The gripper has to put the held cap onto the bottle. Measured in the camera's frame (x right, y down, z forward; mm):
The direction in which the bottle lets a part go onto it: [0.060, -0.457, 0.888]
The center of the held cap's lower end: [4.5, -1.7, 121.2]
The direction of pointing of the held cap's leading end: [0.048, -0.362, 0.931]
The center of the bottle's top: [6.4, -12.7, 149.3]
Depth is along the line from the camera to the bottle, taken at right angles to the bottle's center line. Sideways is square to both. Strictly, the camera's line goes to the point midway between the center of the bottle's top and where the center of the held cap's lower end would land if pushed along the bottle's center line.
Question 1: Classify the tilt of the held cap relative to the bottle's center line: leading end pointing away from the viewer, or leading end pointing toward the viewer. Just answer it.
away
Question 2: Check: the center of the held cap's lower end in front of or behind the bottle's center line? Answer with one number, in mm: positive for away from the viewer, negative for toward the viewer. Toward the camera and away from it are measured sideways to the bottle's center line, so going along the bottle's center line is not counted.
-3.1
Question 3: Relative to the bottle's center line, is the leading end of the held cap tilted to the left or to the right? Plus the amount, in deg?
0.4° left
